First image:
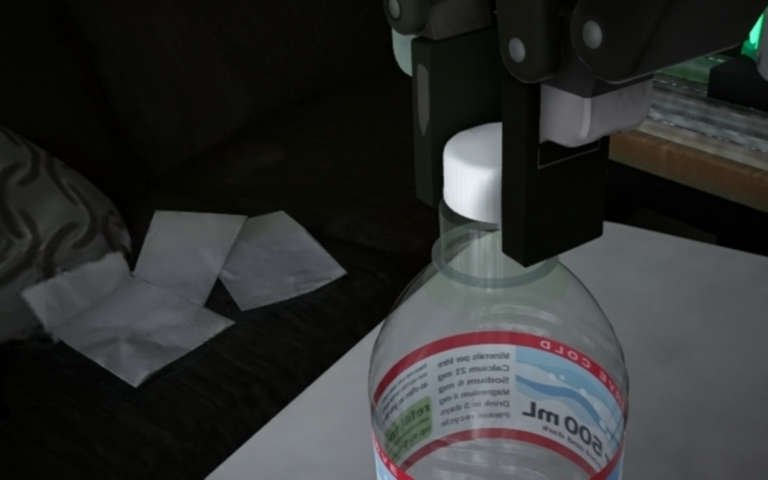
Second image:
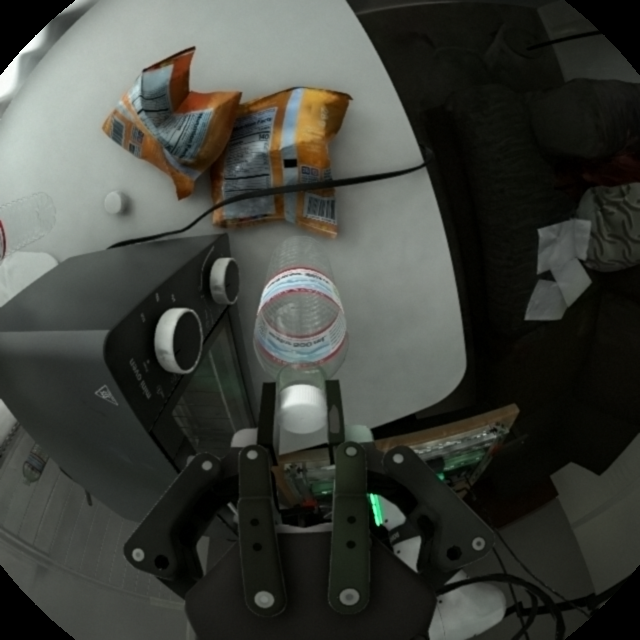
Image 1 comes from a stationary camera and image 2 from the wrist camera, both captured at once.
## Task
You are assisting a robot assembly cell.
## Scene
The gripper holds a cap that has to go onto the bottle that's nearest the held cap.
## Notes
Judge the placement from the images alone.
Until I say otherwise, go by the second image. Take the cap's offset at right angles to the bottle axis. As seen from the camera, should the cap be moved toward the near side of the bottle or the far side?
near
